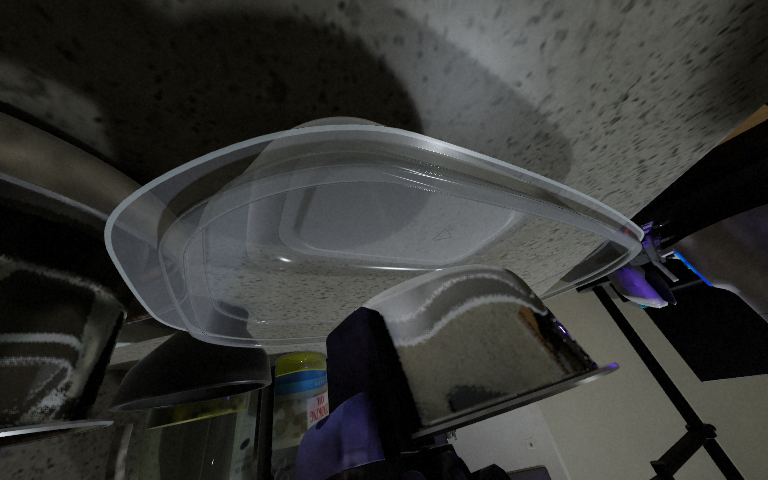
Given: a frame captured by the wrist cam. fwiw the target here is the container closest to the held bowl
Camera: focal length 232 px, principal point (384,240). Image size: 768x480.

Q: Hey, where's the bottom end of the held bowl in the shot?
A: (423,315)
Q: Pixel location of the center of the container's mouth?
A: (438,302)
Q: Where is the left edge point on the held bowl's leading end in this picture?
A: (342,347)
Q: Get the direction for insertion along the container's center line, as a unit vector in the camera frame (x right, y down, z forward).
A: [-0.19, -0.83, 0.53]
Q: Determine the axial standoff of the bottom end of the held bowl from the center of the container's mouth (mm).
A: 6 mm
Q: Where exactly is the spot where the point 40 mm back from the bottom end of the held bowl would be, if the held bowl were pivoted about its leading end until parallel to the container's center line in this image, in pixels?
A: (450,410)
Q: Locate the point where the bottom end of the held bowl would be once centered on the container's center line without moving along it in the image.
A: (442,314)
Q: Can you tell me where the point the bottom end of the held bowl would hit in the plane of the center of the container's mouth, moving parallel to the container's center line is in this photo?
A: (420,303)
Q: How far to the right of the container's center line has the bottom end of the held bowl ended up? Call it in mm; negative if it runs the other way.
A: -9
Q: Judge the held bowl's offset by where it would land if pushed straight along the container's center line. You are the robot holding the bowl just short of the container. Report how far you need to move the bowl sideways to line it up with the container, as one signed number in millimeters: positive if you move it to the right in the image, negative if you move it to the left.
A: +9 mm
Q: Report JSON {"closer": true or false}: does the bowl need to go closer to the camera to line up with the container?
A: {"closer": false}
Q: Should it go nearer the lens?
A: No
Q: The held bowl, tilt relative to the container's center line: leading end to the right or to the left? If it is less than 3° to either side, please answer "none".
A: left
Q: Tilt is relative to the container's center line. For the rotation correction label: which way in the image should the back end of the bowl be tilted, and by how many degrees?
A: Left, 7°
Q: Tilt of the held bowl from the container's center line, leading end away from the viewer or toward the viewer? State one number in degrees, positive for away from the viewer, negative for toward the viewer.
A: 6
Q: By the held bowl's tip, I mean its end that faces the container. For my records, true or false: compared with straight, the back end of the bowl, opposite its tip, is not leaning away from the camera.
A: True
